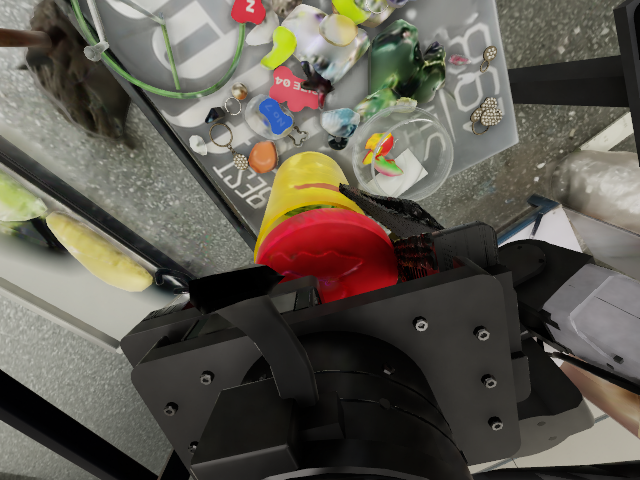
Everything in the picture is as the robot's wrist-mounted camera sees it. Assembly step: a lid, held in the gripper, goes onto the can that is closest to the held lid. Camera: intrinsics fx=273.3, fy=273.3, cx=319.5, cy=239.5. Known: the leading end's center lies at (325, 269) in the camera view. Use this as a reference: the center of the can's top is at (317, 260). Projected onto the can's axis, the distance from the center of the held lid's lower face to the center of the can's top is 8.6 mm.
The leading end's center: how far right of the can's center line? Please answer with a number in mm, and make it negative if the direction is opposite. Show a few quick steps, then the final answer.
Leading end at (325, 269), can at (317, 260)
Gap along the axis ≈ 8.6 mm
Pushed straight on, it lands at (324, 261)
Its miss has a component of 6.5 px right
Scale that way ≈ 1.51 px/mm
Offset = 6.5 / 1.51 = 4.3 mm
Answer: +4.3
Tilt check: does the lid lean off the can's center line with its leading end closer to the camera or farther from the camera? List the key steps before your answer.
Leading end at (325, 269)
10 mm back along its center line: (327, 279)
If it were straight, that would be at (327, 278)
The difference has a component of 1.8 px farther from the camera
At about 1.35 px/mm, that's 1.8 / 1.35 = 1.3 mm
Its tail end leans asin(1.3 / 10) = 7° that way, so its leading end points closer to the camera
Answer: Closer
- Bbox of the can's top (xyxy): [254, 200, 379, 309]
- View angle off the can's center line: 32°
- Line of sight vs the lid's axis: 42°
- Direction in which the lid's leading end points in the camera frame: [-0.09, -0.57, 0.81]
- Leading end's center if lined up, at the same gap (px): (318, 268)
